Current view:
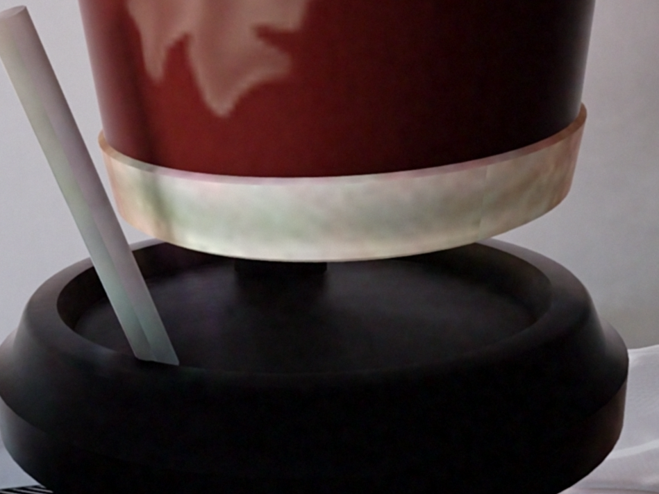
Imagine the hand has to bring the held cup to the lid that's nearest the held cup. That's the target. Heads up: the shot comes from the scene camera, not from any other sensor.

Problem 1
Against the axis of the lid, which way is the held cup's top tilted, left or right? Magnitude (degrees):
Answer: Left, 1.1°

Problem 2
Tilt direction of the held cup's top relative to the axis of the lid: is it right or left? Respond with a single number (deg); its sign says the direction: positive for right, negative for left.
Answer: -1.1

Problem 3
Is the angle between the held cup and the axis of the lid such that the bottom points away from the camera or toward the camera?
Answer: Away

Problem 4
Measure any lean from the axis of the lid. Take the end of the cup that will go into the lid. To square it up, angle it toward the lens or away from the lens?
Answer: Toward the lens

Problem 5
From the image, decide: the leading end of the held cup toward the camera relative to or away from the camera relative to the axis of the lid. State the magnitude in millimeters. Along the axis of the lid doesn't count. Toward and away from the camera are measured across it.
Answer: Away, 1.9 mm

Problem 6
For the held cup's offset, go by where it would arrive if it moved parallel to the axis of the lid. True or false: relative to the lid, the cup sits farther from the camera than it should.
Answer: True

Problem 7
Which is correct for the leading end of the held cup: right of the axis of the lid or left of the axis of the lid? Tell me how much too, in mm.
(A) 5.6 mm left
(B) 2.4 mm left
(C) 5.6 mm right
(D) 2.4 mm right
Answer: C

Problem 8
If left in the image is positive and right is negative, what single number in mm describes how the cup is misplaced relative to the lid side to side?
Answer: -5.6 mm

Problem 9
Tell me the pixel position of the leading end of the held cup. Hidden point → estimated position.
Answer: (336, 182)

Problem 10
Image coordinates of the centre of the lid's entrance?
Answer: (299, 285)

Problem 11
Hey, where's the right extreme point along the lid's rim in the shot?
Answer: (544, 280)

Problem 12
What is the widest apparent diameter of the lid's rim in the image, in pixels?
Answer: 491 px

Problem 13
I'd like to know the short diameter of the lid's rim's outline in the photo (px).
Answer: 153 px

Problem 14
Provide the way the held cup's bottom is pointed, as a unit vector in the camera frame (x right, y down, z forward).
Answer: [0.08, 0.91, 0.42]

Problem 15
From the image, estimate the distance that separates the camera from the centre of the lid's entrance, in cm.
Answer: 14.3 cm

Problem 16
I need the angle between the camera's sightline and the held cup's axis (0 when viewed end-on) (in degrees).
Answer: 72.8°

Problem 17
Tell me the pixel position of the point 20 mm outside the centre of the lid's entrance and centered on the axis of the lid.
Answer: (295, 151)

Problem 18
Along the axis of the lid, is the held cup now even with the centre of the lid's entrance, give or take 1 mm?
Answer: No

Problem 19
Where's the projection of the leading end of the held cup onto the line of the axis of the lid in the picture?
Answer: (296, 186)

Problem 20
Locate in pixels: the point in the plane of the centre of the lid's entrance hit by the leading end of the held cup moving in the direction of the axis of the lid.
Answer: (337, 280)
